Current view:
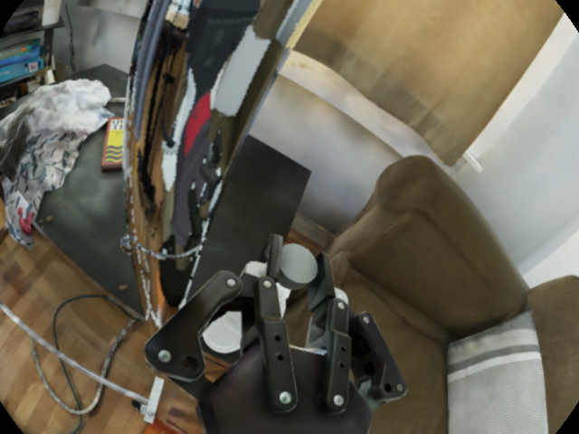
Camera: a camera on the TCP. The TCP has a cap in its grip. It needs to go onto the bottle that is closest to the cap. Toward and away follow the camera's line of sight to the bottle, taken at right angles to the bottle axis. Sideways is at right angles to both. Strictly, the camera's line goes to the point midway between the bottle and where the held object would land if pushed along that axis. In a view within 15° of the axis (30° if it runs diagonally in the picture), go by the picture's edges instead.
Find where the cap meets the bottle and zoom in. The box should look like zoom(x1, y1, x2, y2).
zoom(240, 210, 340, 310)
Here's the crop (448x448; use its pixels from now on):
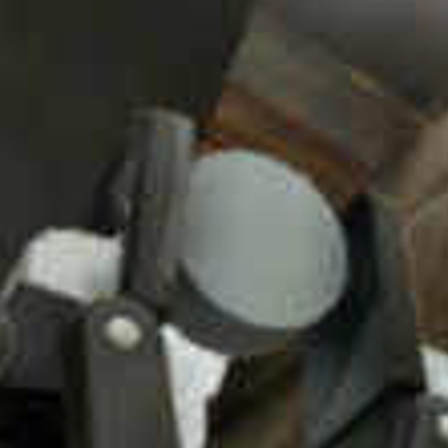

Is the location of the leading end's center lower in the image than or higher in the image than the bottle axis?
Higher

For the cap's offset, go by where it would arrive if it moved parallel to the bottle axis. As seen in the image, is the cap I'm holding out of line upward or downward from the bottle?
upward

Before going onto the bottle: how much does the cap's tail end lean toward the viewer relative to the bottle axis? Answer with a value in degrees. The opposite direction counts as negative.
1.1

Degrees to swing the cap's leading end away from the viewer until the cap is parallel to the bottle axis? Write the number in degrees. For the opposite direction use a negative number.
-1.1

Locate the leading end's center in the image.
[226, 270]

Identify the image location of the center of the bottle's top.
[167, 338]

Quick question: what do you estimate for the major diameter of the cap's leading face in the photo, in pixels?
188 px

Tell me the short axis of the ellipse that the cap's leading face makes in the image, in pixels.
148 px

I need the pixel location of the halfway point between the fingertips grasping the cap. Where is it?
[251, 192]

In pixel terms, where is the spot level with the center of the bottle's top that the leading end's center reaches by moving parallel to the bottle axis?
[170, 323]

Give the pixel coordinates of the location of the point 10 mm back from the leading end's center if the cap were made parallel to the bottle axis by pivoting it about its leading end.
[256, 241]

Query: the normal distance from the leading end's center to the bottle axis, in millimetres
3.0 mm
